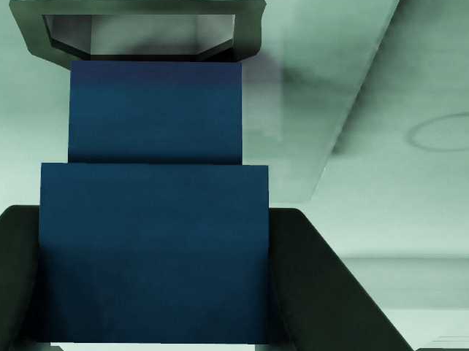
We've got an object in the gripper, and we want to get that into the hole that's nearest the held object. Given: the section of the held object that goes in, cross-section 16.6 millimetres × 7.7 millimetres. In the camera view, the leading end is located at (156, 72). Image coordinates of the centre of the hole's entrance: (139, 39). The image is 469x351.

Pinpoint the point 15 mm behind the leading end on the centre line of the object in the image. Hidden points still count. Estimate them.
(154, 220)
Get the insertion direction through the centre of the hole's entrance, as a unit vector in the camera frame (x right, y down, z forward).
[0.01, -0.94, 0.34]
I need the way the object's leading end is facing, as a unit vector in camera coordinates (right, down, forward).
[0.01, -0.98, 0.18]
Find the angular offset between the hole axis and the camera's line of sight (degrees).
62
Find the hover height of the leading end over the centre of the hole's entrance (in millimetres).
2.7
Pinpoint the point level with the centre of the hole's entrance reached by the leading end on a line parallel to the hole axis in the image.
(156, 49)
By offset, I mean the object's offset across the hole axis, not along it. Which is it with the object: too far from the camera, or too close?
Too far from the camera, 1.9 mm.
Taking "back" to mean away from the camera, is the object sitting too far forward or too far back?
too far back
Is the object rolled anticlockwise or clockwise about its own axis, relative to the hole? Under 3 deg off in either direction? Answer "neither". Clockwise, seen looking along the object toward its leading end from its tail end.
neither
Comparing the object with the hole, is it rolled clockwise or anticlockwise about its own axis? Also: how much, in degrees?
0 deg
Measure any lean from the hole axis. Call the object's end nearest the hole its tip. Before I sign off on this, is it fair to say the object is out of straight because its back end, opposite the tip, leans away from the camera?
Yes
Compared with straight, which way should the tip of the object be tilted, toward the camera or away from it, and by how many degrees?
Away from the camera, 10°
